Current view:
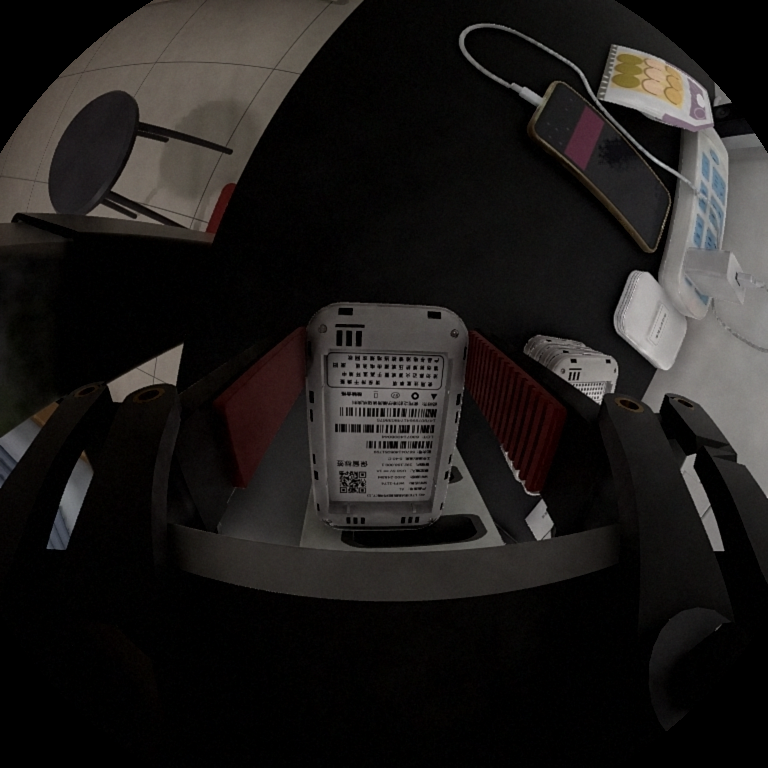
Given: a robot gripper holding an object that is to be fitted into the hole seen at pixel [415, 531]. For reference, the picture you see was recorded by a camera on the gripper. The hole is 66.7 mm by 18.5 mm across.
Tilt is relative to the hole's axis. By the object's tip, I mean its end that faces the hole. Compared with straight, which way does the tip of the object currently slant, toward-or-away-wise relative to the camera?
Toward the camera

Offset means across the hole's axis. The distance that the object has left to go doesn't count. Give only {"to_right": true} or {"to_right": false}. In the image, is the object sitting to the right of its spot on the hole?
{"to_right": false}

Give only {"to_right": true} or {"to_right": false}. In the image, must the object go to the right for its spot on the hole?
{"to_right": true}
